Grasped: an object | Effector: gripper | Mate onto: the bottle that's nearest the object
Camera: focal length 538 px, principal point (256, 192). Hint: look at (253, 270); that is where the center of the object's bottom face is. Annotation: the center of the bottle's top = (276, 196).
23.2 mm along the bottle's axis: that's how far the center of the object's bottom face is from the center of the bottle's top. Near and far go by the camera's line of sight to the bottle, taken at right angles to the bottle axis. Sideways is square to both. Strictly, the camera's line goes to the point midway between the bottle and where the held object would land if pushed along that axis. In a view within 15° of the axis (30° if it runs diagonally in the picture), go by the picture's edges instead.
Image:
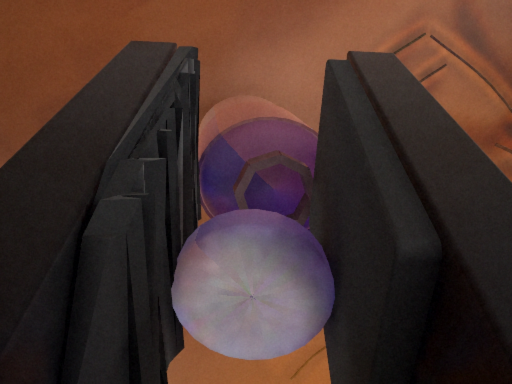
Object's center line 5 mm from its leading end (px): (253, 287)
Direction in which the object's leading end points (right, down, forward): [0.00, -0.23, 0.97]
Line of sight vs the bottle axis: 17.8 degrees
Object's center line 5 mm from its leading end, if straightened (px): (257, 289)
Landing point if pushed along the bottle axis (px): (238, 212)
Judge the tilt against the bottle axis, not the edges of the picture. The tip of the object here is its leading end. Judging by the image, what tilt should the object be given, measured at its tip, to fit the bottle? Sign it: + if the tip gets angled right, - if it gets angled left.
-5.2°
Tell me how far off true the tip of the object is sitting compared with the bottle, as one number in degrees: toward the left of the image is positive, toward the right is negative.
-5.2°
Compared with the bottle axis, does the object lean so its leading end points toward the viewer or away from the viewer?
Away
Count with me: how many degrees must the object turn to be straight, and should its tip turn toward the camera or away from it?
4.1 degrees, toward the camera.
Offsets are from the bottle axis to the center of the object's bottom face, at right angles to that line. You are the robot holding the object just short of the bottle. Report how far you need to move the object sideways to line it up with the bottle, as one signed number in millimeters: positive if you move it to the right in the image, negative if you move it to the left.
+6.7 mm
